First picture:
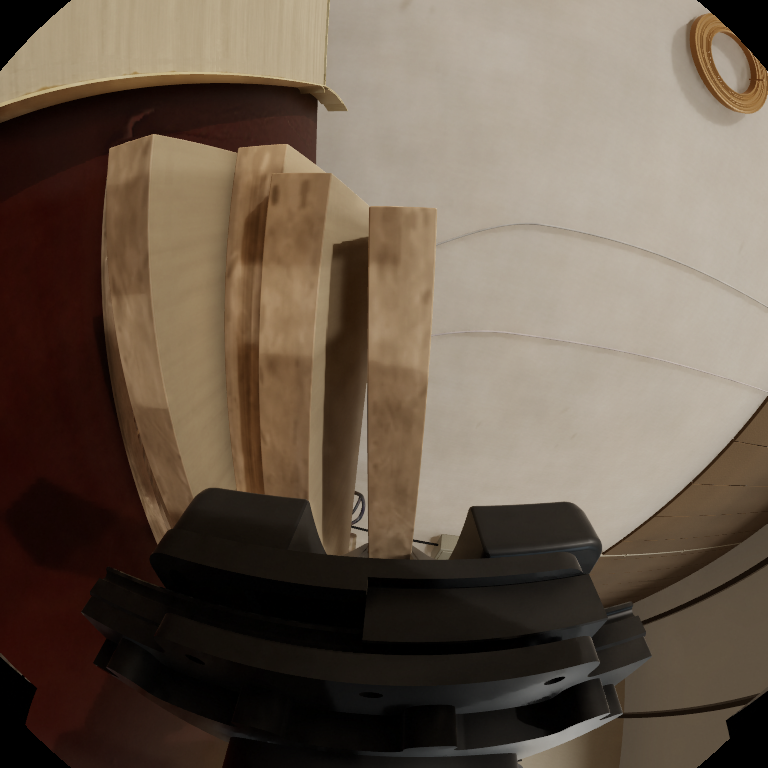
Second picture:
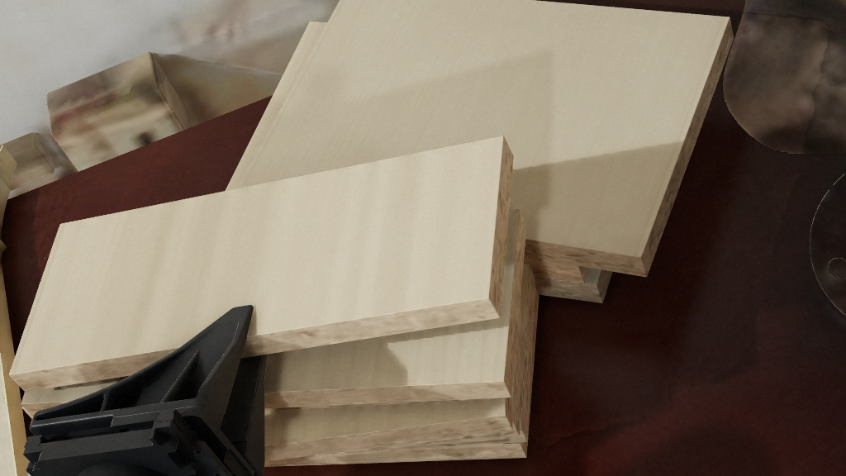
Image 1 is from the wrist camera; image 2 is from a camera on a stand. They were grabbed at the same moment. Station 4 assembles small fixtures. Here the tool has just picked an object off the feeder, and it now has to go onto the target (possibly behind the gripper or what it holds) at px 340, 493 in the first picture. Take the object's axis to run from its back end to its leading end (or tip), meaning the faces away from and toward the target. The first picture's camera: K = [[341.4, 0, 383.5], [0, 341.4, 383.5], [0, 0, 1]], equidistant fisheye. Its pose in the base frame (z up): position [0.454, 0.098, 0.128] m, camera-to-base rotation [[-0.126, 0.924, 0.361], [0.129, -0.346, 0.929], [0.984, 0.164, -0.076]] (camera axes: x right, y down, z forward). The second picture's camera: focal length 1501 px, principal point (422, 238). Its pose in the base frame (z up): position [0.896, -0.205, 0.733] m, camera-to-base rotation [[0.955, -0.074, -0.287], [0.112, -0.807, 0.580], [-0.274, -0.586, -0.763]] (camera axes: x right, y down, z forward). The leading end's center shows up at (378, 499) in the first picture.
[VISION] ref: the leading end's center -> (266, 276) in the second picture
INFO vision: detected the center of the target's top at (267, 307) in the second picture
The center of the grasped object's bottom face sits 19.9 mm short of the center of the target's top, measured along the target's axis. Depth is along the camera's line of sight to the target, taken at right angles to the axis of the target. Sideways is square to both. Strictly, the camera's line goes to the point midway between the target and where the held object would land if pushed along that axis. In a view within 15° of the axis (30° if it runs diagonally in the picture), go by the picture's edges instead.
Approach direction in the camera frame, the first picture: [-0.98, -0.16, 0.08]

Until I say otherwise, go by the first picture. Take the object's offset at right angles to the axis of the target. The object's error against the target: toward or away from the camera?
Away

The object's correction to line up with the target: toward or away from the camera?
Toward
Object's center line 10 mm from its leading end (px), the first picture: (396, 500)
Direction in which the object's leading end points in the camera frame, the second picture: [0.36, 0.63, 0.69]

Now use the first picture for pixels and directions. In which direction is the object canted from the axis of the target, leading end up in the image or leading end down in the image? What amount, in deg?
Down, 7°

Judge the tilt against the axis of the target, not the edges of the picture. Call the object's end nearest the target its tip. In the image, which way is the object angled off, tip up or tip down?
Tip down
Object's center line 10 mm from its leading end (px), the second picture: (257, 264)

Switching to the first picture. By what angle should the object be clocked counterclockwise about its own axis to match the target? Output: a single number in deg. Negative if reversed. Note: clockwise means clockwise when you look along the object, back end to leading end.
-2

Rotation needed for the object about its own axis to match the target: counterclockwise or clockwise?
Clockwise
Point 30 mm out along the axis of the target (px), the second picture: (248, 276)
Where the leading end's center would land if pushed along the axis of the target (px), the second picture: (278, 296)
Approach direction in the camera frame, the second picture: [0.27, 0.59, 0.76]
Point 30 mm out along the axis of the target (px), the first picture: (396, 504)
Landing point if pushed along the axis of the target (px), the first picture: (342, 493)
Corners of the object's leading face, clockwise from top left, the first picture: (368, 205), (389, 229), (381, 568), (371, 677)
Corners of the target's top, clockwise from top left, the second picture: (68, 244), (520, 207), (504, 381), (19, 404)
